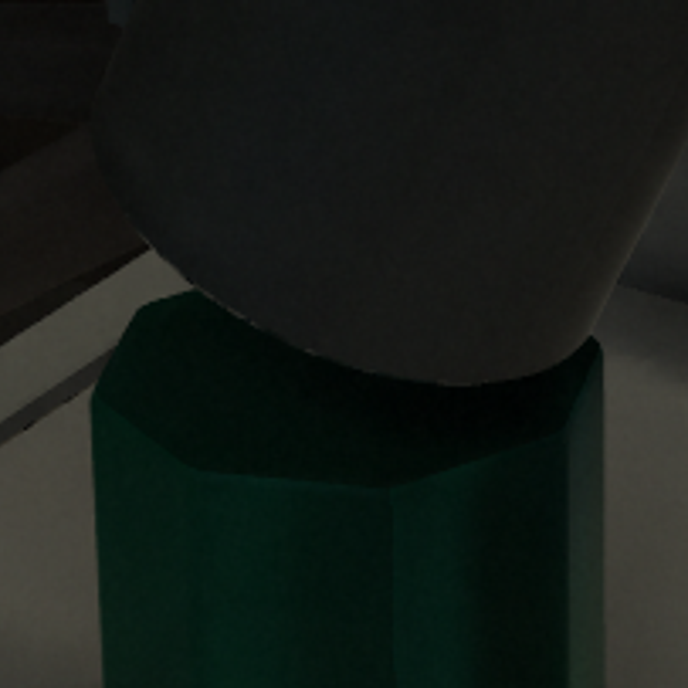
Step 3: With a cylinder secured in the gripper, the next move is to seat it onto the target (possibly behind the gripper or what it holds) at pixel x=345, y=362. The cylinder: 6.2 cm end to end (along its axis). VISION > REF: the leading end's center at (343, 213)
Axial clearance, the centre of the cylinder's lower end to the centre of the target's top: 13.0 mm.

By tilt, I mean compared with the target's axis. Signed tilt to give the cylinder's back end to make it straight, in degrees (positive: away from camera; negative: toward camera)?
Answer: +8°
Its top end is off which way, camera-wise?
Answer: Toward the camera.
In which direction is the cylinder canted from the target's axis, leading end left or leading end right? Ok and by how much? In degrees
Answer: left, 23 degrees
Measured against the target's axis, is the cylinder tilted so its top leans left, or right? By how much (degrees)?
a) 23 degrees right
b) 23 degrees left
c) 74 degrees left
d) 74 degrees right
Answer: a
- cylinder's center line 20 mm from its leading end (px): (438, 11)
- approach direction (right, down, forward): [0.03, 0.86, 0.52]
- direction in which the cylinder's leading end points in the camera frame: [-0.36, 0.72, 0.59]
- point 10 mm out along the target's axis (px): (342, 249)
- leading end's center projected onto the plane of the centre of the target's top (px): (347, 361)
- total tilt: 24 degrees
